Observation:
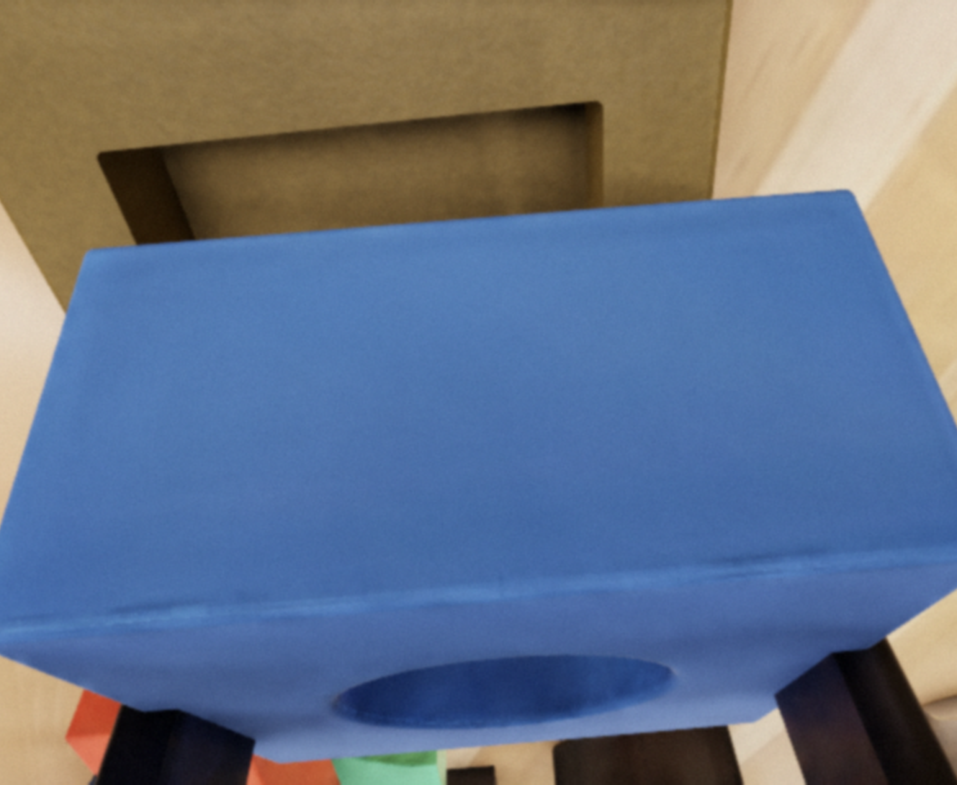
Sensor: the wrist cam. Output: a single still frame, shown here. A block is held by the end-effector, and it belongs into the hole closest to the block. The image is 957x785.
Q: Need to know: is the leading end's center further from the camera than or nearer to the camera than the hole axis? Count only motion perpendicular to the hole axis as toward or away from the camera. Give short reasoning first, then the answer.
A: Leading end at [492, 411], hole at [394, 332]
Gap along the axis ≈ 33.7 mm
Pushed straight in, it lands at [484, 279]
Its miss has a component of 55.7 px nearer to the camera
Scale that way ≈ 4.67 px/mm
Offset = 55.7 / 4.67 = 11.9 mm
=> nearer
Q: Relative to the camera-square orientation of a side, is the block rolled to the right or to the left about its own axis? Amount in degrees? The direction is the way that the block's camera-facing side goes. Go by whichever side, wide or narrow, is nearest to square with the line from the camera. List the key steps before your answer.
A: Across its leading end, its midline runs from [221, 433] to [759, 389]
Square to the camera, that would run from [219, 431] to [758, 391]
So it's rolled about 1° to the left
=> left, 1°
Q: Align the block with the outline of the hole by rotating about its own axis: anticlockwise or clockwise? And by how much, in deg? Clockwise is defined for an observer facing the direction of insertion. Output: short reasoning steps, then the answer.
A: Across its leading end, its midline runs from [221, 433] to [759, 389]
Matched to the hole, that would run from [224, 437] to [761, 385]
So it's rolled about 2° clockwise
=> anticlockwise, 2°
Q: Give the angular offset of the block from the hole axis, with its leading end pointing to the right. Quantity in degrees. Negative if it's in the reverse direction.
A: -3
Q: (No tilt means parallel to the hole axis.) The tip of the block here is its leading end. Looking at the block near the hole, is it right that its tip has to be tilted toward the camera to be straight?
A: No
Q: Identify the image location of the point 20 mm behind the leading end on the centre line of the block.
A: [502, 548]
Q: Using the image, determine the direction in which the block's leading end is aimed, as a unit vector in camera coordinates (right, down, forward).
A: [-0.08, -0.85, 0.53]
